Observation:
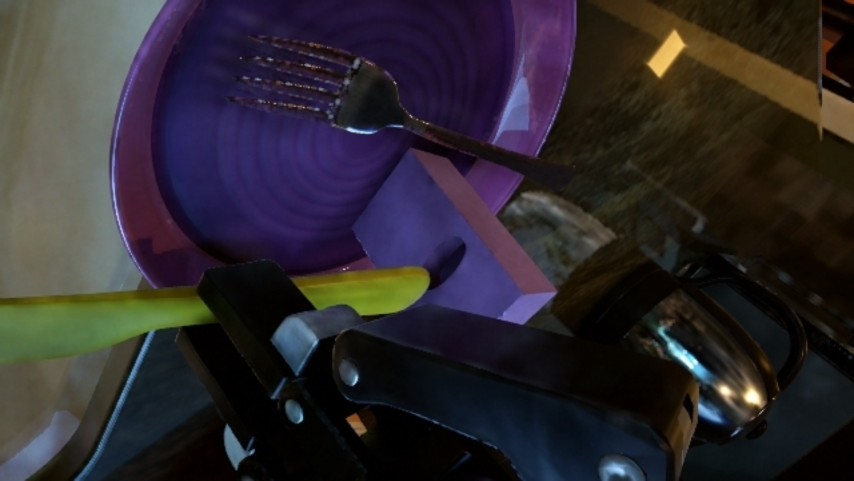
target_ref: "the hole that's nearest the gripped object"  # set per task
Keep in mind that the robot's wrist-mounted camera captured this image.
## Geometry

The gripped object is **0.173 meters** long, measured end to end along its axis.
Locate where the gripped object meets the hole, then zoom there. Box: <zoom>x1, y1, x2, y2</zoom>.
<zoom>290, 191, 580, 481</zoom>
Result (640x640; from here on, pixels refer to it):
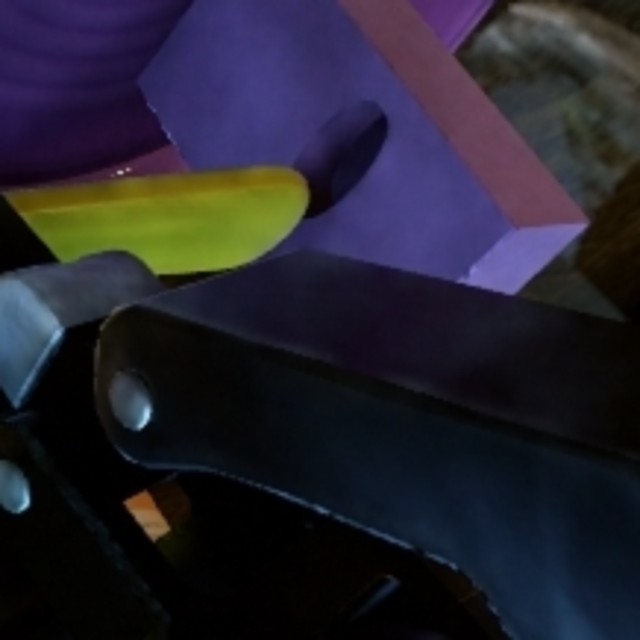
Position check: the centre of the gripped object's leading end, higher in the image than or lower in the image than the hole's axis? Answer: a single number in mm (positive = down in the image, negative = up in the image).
10
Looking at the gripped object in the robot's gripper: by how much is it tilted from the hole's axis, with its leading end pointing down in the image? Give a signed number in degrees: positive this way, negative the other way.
-1.1
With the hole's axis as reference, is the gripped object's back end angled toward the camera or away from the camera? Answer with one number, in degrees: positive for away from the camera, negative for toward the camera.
4.2
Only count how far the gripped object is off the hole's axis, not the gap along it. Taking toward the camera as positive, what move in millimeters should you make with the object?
2 mm
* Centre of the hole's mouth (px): [334, 159]
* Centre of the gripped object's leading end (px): [293, 215]
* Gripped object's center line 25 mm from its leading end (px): [183, 222]
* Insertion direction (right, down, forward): [0.63, 0.05, 0.77]
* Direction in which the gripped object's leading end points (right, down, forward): [0.68, 0.02, 0.73]
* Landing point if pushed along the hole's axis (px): [327, 213]
